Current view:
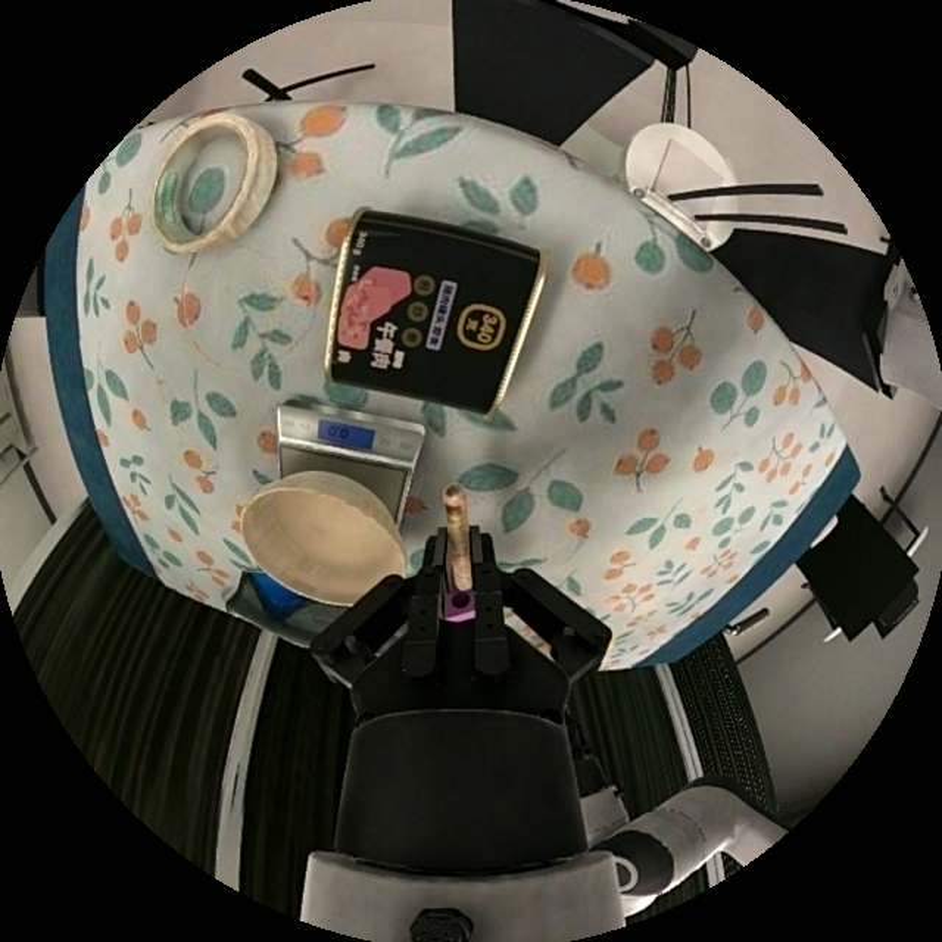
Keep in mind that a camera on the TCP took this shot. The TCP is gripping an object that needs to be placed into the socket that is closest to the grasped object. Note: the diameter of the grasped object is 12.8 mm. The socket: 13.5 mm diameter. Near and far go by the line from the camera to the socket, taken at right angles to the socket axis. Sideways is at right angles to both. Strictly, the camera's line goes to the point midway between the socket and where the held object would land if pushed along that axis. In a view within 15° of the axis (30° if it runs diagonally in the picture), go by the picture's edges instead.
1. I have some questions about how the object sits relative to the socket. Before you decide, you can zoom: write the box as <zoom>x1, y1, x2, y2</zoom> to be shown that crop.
<zoom>370, 530, 520, 680</zoom>
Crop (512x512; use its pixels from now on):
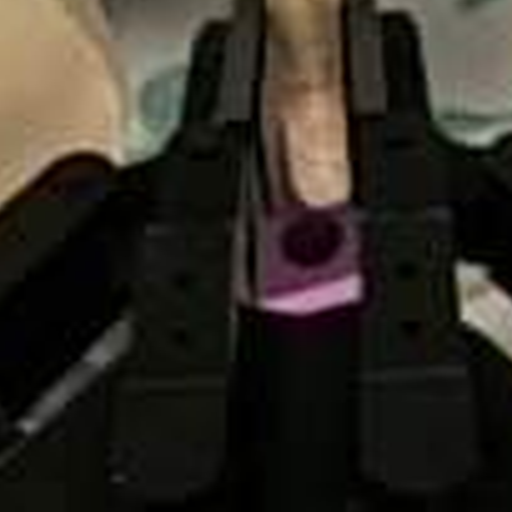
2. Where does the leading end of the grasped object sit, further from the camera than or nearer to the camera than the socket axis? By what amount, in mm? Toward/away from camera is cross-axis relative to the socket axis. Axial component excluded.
4.7 mm further
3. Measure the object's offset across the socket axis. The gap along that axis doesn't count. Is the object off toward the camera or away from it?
away
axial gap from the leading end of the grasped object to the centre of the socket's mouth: 9.0 mm
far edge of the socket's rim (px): (301, 217)
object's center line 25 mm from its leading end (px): (316, 111)
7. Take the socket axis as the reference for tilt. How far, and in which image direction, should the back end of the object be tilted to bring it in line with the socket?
10° to the left
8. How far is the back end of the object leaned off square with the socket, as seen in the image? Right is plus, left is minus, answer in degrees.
10°
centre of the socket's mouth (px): (311, 241)
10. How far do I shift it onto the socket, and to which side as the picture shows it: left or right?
7.2 mm to the left
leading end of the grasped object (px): (325, 188)
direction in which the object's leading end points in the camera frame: [0.05, 0.83, 0.56]
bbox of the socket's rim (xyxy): [280, 214, 343, 268]
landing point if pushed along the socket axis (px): (335, 211)
